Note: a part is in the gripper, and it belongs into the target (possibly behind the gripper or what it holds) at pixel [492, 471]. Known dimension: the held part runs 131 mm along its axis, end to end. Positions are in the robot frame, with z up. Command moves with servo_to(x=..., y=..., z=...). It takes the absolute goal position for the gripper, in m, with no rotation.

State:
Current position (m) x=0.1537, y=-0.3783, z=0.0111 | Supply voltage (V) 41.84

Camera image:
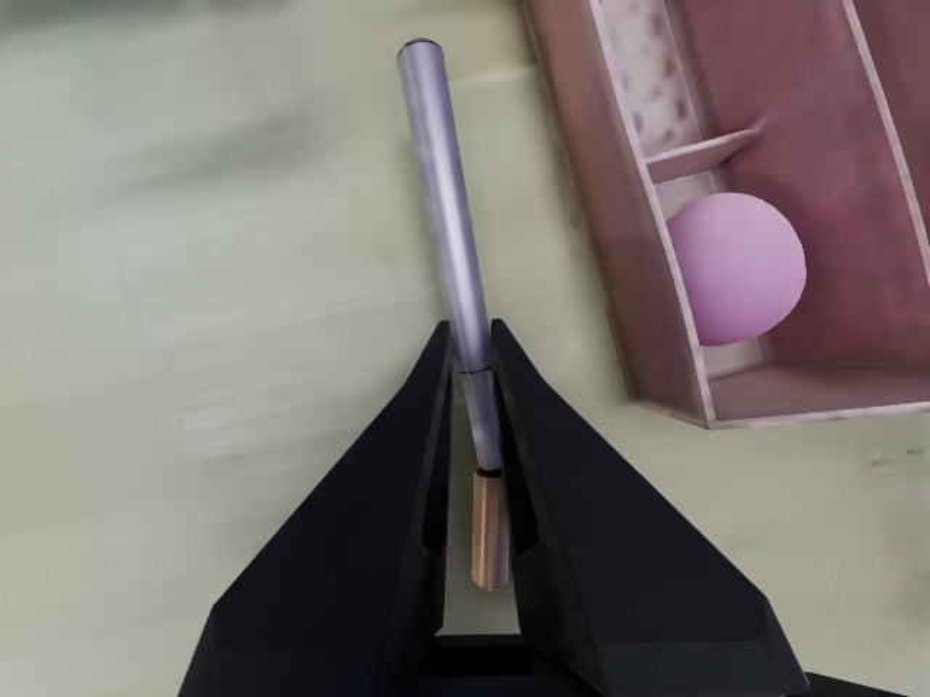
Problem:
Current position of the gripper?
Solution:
x=0.1537, y=-0.3783, z=0.0111
